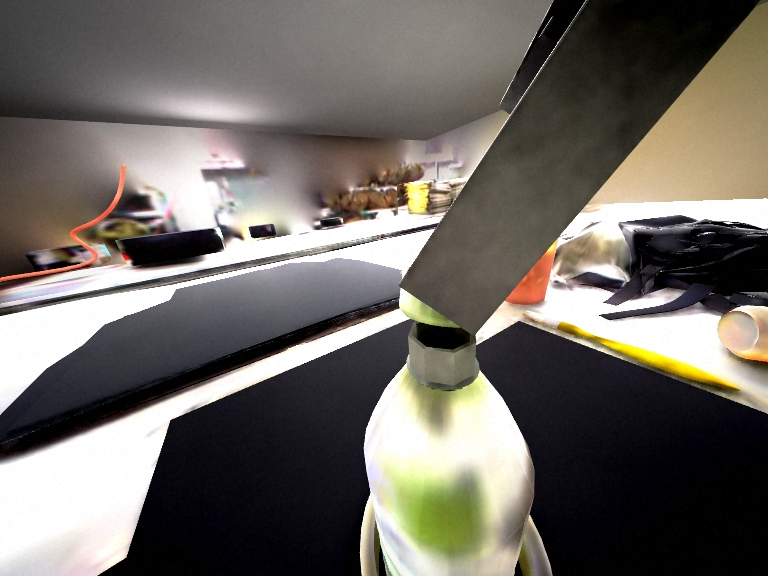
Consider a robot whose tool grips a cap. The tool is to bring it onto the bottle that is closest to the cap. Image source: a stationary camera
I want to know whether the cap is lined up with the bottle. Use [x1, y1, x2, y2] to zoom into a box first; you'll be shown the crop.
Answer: [370, 270, 480, 380]
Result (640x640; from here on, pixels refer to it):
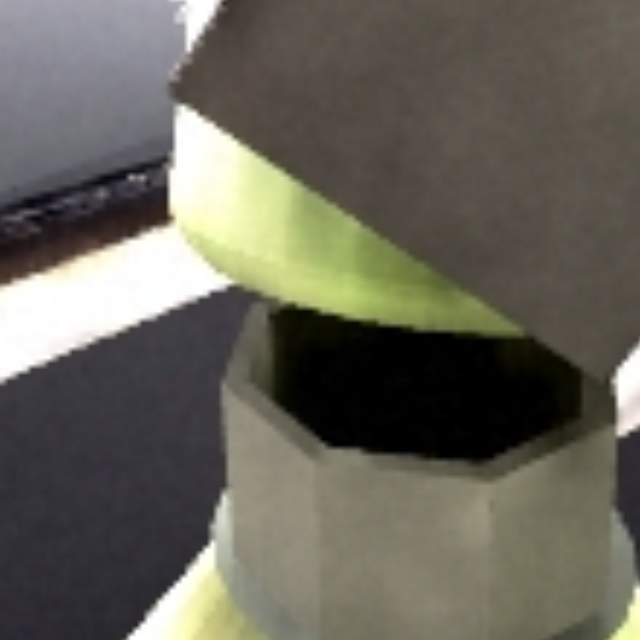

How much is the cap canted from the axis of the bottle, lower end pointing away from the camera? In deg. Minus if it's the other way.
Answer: -13.1

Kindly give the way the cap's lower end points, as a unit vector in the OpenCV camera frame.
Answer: [-0.07, 0.98, 0.17]

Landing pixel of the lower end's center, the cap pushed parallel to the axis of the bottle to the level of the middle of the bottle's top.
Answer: [404, 333]

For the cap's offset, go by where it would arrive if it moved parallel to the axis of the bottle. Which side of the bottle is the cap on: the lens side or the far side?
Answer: the far side

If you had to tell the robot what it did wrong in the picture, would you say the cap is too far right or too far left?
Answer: I'd say it's too far left.

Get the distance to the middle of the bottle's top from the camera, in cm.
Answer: 8.1 cm

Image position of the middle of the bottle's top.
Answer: [418, 359]

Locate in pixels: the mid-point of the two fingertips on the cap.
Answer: [377, 130]

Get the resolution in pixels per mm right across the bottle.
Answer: 17.3

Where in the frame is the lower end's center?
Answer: [404, 259]

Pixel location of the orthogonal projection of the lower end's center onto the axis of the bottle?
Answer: [419, 282]

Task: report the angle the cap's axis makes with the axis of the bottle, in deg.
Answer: 14.5
